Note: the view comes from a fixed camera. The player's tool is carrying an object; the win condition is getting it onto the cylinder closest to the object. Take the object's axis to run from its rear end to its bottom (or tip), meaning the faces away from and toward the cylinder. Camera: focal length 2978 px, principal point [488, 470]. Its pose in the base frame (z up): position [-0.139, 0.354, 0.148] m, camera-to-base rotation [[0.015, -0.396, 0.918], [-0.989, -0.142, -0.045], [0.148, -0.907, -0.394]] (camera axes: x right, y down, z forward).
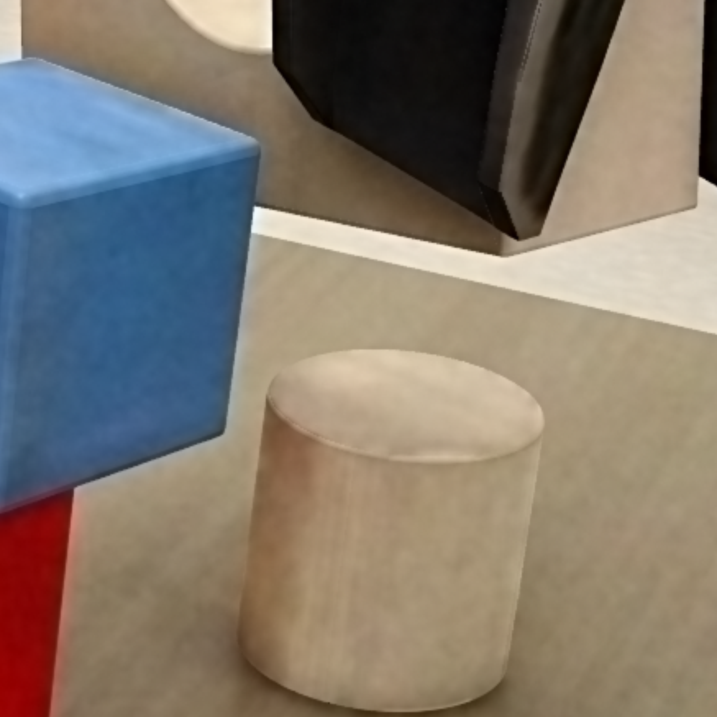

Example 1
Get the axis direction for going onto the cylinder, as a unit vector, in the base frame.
[0.00, 0.00, -1.00]

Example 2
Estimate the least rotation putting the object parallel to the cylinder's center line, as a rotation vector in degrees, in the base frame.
[8, -6, 0]

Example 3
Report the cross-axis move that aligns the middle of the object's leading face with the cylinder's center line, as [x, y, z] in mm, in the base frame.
[16.4, -8.6, 0.0]

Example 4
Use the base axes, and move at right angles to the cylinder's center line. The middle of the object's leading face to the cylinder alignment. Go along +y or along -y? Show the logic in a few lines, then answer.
Move right ≈ 8.6 mm, along [0.00, -1.00, 0.00]
Move to the far side ≈ 16.4 mm, along [1.00, 0.00, 0.00]
y: 8.6 × -1.0 + 16.4 × 0.0 = -8.6 mm
Answer: -y

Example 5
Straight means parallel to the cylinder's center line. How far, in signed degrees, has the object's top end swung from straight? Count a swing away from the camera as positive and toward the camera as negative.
+6°

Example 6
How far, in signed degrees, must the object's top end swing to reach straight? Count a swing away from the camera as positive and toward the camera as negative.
-6°

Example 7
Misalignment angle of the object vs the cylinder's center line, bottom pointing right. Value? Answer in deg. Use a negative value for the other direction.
8

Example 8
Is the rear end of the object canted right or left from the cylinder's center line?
left

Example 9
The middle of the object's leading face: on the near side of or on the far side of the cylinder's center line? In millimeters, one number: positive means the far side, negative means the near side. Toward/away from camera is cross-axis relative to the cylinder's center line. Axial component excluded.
-16.4

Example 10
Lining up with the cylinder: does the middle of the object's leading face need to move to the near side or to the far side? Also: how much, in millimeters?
16.4 mm to the far side

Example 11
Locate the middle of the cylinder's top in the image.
[406, 400]

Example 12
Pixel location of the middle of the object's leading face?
[351, 182]

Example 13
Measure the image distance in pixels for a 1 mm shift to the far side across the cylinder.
3.6

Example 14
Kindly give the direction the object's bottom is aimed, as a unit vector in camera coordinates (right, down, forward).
[-0.02, 0.95, 0.30]

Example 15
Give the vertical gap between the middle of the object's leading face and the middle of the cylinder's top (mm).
28.2

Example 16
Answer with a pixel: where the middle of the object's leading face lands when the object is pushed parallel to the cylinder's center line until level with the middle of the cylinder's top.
[314, 449]
